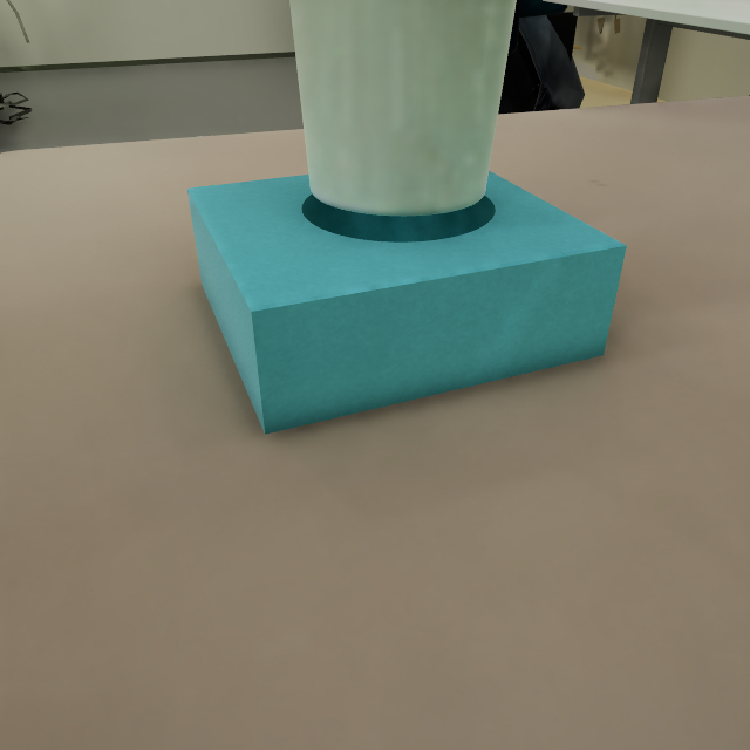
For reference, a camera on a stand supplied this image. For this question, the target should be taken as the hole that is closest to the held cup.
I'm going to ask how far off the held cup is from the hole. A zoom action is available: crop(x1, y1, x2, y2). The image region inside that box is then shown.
crop(230, 0, 630, 400)
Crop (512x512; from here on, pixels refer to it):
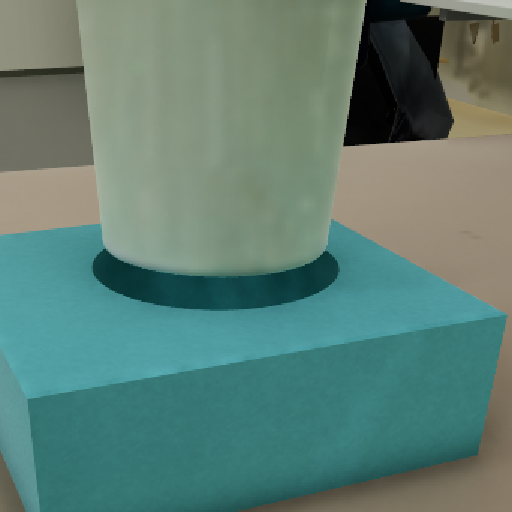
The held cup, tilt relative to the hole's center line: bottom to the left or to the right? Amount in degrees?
0°
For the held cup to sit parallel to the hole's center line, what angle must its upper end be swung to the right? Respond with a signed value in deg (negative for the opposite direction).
0
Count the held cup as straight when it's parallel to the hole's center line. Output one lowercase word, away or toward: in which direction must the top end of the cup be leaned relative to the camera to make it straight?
toward
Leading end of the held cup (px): (214, 247)
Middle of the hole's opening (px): (215, 263)
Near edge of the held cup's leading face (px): (213, 279)
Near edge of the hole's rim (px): (214, 310)
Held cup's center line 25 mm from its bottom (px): (216, 157)
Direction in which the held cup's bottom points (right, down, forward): [-0.01, 0.87, 0.49]
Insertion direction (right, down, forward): [0.00, 0.84, 0.55]
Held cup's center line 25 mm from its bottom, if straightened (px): (215, 158)
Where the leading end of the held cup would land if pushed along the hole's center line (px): (214, 262)
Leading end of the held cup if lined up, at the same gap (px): (215, 248)
